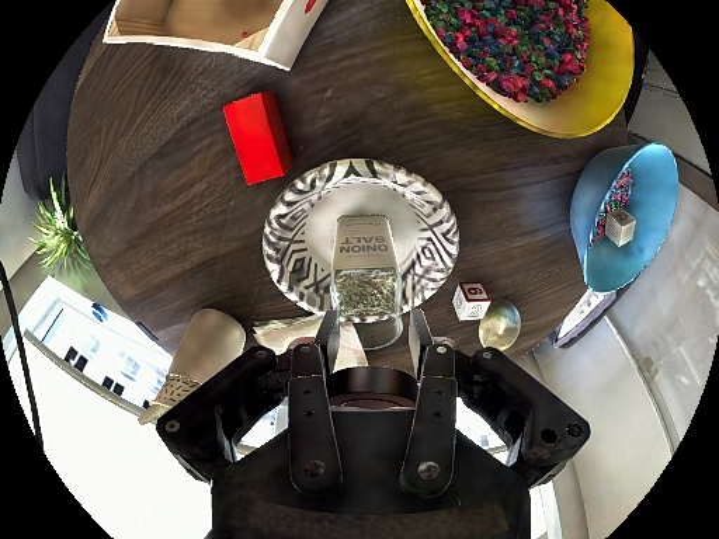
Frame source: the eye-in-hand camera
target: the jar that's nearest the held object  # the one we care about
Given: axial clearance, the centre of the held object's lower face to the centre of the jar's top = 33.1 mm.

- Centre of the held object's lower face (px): x=371, y=387
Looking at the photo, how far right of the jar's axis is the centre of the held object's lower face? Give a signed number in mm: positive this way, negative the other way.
1
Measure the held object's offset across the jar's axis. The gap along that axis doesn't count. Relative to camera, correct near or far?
Near
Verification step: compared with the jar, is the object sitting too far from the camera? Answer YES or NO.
YES
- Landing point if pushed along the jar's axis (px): x=369, y=333
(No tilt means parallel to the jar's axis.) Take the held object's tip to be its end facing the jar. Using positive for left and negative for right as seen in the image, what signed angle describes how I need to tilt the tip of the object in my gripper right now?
5°
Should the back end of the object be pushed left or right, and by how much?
Right, 5°
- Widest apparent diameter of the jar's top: 70 px
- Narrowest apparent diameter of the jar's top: 42 px
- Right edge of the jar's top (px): x=403, y=328
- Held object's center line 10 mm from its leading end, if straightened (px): x=372, y=406
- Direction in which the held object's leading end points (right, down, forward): [0.07, -0.62, 0.78]
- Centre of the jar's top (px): x=367, y=330
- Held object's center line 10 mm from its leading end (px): x=370, y=406
